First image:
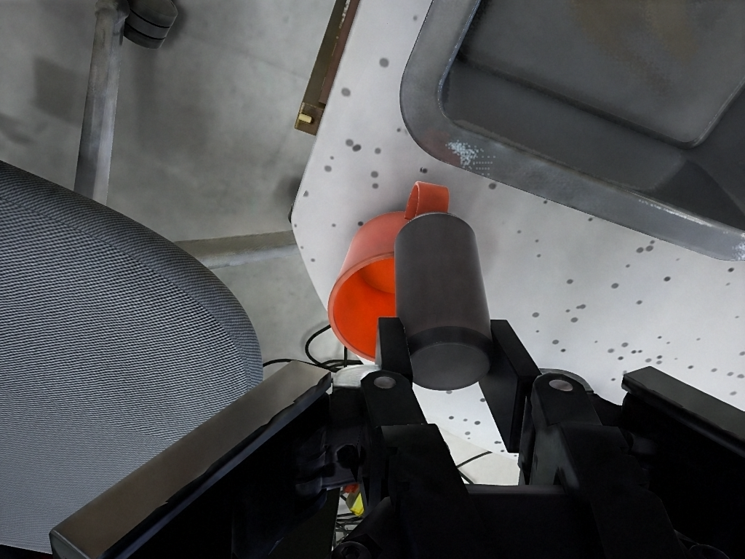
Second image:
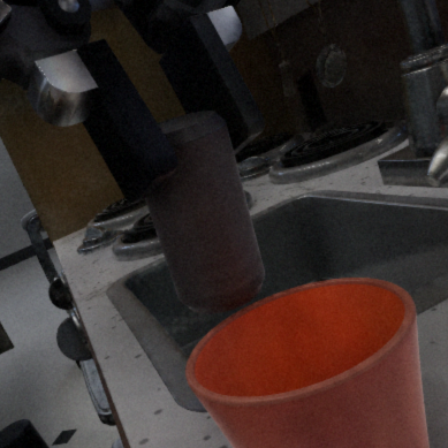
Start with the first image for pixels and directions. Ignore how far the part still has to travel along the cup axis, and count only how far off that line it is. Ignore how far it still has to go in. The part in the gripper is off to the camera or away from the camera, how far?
To the camera, 36 mm.

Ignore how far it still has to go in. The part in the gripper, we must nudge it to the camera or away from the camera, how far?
Away from the camera, 36 mm.

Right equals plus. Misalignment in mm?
14 mm

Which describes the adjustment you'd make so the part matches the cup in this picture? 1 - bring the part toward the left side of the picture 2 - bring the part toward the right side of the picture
1

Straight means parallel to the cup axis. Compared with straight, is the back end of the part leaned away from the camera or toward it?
Away from the camera

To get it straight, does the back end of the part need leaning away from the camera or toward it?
Toward the camera
